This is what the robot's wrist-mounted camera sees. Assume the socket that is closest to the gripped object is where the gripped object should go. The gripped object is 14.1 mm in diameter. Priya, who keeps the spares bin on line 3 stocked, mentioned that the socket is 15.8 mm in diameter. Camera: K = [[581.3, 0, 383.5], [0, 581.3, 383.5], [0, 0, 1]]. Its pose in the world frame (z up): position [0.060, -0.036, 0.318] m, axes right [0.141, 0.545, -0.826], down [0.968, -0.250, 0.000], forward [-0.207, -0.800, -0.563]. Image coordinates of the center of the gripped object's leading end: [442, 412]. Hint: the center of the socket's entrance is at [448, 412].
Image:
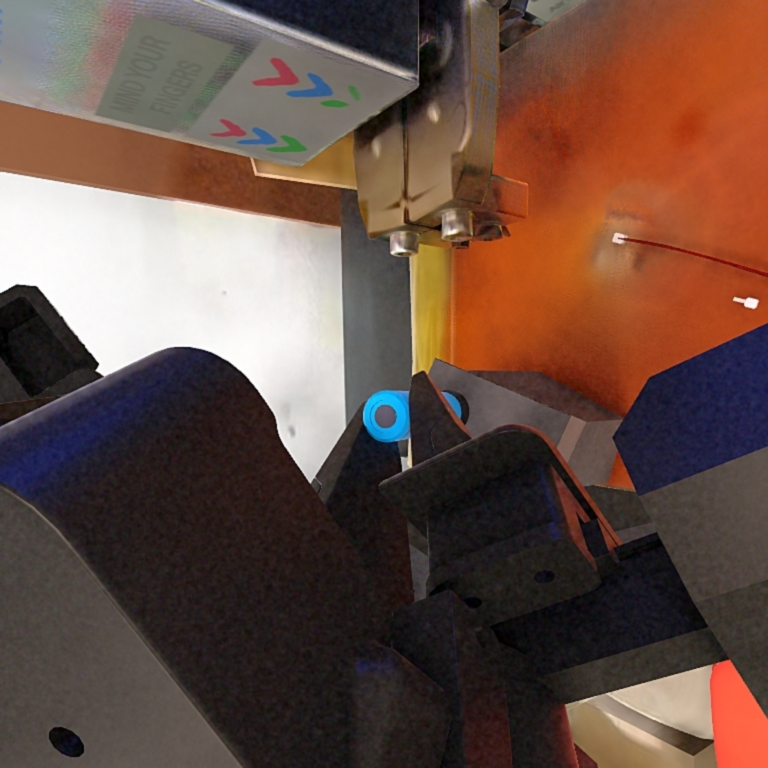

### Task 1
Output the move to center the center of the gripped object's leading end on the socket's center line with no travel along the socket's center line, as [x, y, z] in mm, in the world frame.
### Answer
[-0.1, 0.7, -0.4]
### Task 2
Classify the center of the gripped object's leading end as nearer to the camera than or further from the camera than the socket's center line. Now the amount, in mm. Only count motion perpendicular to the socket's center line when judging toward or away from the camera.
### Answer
Further, 0.7 mm
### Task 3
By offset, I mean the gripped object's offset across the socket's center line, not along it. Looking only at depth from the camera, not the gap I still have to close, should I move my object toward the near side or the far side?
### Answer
Toward the near side.
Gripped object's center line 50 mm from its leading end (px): [384, 416]
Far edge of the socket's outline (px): [427, 407]
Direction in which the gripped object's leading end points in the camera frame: [0.41, 0.02, 0.91]
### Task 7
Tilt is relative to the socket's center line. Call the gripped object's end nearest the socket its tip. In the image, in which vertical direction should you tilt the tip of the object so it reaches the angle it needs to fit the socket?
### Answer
Down
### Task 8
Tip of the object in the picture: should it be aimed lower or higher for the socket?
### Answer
lower
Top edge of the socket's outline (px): [452, 390]
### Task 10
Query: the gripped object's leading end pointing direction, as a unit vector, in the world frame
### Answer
[-0.11, -0.51, -0.85]
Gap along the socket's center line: 3.6 mm
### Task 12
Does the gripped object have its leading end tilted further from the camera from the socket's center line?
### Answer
Yes
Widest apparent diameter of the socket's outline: 45 px
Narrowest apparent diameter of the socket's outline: 41 px
